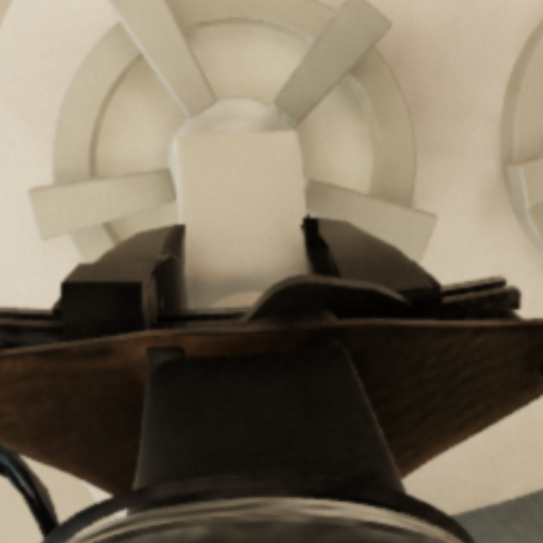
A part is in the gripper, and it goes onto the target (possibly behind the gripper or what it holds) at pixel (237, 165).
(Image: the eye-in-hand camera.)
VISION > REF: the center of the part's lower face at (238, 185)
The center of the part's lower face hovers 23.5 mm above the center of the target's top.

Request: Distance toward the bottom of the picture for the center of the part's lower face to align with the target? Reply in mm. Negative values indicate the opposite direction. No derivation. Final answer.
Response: -4.3

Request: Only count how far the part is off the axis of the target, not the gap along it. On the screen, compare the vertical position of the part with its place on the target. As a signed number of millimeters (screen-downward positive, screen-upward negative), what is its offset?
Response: +4.3 mm

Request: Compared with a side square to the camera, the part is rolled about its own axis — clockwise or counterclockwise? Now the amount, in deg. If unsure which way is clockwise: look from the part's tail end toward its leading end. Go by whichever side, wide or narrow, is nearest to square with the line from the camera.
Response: 2° clockwise

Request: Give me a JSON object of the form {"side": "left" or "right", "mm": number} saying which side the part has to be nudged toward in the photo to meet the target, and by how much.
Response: {"side": "right", "mm": 1.3}

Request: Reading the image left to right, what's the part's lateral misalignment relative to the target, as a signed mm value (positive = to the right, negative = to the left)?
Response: -1.3 mm

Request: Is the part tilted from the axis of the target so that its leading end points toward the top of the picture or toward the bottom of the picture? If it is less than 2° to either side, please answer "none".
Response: up

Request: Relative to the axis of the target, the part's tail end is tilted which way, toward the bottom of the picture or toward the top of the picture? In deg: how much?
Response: 24° down

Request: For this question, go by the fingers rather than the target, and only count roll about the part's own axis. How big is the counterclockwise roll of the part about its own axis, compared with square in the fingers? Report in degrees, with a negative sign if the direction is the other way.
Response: -2

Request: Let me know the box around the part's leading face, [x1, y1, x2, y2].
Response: [174, 129, 297, 235]

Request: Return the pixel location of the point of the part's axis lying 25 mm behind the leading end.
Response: (242, 233)

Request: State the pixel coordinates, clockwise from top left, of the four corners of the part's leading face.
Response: (174, 135), (297, 129), (296, 230), (183, 235)

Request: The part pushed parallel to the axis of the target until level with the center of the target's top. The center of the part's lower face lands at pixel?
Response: (233, 177)
